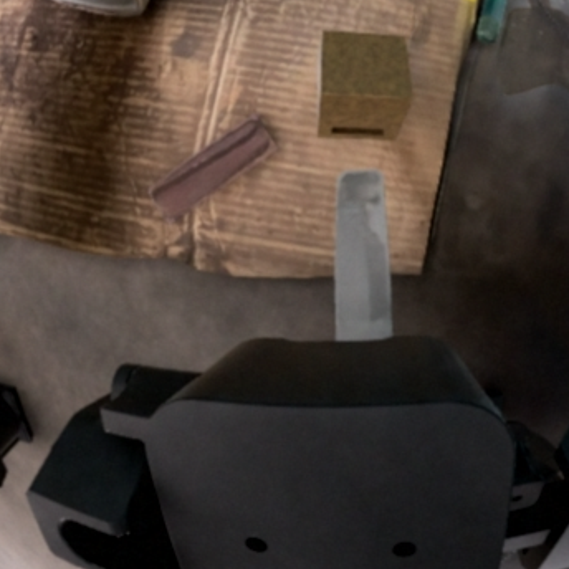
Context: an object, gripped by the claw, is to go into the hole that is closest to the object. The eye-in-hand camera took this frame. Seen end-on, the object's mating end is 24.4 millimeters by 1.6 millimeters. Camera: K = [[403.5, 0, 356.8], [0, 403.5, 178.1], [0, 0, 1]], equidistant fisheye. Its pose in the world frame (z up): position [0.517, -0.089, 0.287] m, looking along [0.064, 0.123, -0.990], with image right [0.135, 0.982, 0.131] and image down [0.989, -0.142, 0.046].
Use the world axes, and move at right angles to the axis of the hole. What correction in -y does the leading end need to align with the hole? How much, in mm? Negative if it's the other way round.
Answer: -0.4
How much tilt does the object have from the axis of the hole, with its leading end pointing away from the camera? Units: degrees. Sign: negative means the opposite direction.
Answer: -4
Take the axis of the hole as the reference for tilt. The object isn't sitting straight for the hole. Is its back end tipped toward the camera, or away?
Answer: Away
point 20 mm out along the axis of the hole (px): (359, 164)
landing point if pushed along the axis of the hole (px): (358, 122)
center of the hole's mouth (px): (358, 131)
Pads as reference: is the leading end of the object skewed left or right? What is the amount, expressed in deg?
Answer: right, 1°
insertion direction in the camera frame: [-0.03, -0.91, 0.40]
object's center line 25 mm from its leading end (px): (361, 219)
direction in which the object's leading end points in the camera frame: [-0.02, -0.94, 0.33]
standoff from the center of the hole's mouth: 27.8 mm
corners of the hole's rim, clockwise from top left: (331, 126), (386, 129), (384, 135), (330, 133)
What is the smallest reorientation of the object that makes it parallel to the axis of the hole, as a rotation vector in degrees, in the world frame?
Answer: [-1, -4, 0]
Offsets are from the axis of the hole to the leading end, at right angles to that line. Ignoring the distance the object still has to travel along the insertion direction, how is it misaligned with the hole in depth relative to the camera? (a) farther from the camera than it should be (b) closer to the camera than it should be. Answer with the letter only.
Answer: b
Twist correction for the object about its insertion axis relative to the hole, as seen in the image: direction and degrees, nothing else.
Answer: clockwise 13°
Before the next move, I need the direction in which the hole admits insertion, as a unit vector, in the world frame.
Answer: [-0.88, 0.15, -0.45]
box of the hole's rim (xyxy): [330, 126, 386, 135]
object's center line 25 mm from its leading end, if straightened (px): (362, 217)
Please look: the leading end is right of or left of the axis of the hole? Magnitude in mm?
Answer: right, 0.3 mm
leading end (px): (360, 169)
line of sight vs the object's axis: 69°
